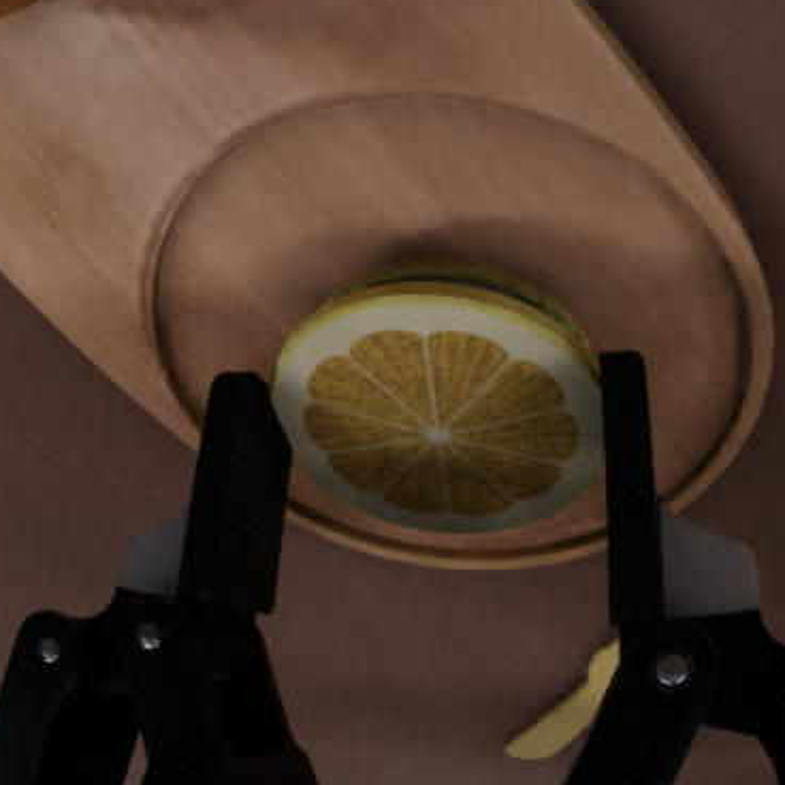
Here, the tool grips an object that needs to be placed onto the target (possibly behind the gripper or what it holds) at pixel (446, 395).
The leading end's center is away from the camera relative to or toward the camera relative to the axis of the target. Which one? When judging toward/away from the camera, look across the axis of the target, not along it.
Toward
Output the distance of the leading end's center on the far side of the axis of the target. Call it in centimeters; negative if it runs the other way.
-0.89
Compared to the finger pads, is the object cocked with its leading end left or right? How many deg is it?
Right, 0.1 degrees
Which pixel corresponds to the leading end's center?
(441, 418)
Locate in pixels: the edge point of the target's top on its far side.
(428, 485)
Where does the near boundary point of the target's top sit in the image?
(469, 274)
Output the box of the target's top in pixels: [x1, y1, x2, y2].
[302, 272, 597, 489]
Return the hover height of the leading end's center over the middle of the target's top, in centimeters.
1.46 cm
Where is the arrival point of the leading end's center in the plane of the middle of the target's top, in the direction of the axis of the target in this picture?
(452, 362)
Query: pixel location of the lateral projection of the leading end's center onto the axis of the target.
(435, 451)
